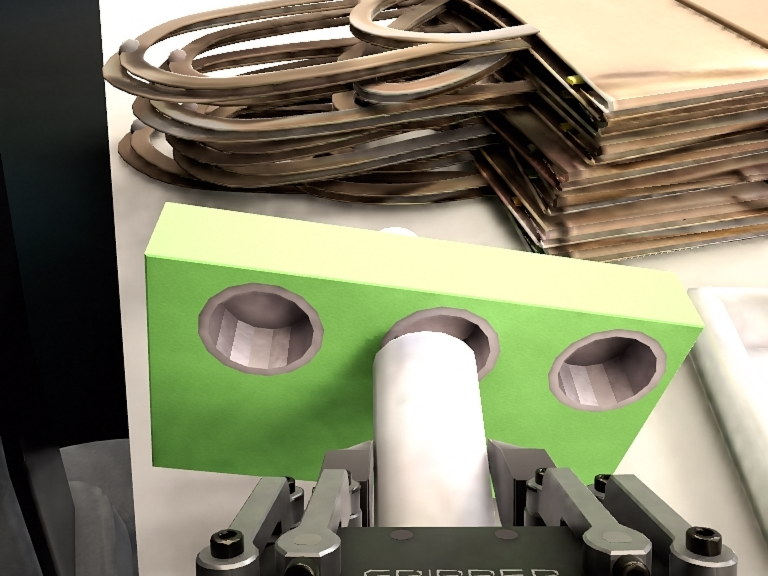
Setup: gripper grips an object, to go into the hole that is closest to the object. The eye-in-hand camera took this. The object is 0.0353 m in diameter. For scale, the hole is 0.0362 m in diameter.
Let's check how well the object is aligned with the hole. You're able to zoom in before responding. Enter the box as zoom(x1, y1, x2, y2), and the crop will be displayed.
zoom(210, 186, 600, 576)
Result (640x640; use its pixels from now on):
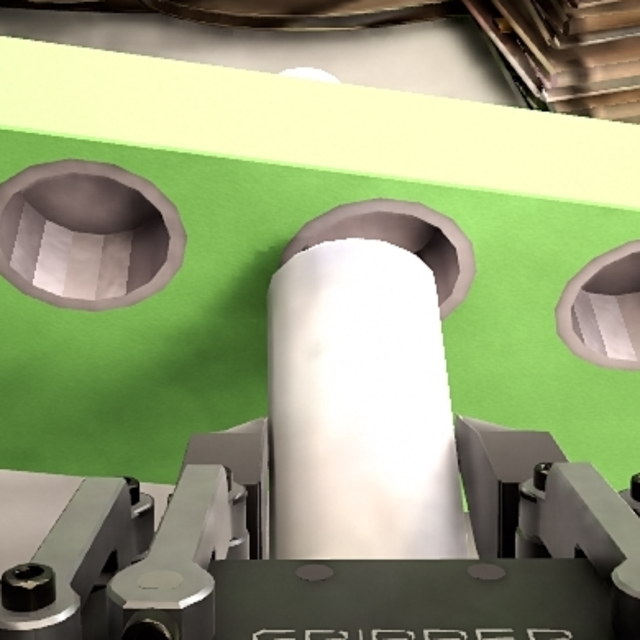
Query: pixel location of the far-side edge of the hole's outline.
(382, 331)
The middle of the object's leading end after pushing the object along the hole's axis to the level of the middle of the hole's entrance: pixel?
(348, 259)
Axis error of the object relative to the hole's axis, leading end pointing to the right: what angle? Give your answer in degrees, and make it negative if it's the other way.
1
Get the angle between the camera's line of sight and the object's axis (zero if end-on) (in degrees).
55 degrees
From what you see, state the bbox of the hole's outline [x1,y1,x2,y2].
[293, 210, 460, 331]
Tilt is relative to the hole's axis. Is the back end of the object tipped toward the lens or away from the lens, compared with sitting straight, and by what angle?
Away from the lens, 10°
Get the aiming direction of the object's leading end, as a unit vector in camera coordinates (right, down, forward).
[-0.02, -0.76, 0.65]
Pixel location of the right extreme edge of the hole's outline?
(460, 265)
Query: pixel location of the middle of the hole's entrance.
(376, 274)
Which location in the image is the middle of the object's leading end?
(350, 283)
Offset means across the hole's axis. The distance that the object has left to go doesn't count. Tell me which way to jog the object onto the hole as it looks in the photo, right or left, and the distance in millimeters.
Right, 6 millimeters
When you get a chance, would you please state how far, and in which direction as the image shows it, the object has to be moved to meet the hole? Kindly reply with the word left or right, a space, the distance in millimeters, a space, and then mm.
right 6 mm
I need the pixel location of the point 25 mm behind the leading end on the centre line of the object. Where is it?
(357, 386)
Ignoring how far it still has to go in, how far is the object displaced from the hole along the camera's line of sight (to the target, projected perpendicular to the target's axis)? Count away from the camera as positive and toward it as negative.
-5 mm
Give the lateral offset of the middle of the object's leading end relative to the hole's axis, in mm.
8 mm
